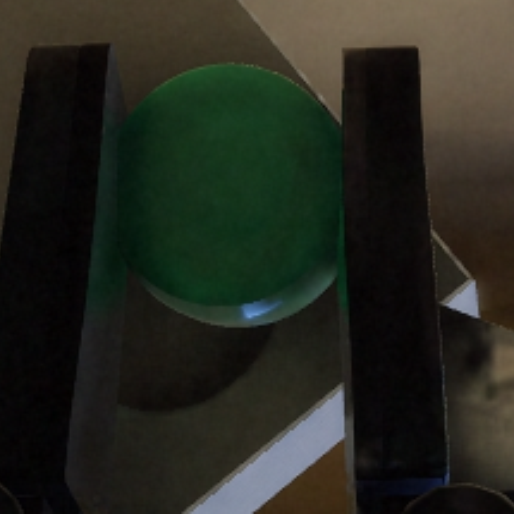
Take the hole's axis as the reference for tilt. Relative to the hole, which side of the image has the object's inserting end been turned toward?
Left
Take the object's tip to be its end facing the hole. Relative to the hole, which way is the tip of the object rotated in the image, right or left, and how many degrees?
Left, 5 degrees
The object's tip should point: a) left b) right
b
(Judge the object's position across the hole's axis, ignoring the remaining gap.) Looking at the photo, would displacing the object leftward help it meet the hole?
Yes
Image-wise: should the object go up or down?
Down
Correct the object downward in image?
Yes
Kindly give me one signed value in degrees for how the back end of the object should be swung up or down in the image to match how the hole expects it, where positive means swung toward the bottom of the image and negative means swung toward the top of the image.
-7°
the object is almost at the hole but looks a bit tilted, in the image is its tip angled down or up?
its tip is angled up.
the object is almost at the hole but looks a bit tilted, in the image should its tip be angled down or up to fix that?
its tip should be angled down.
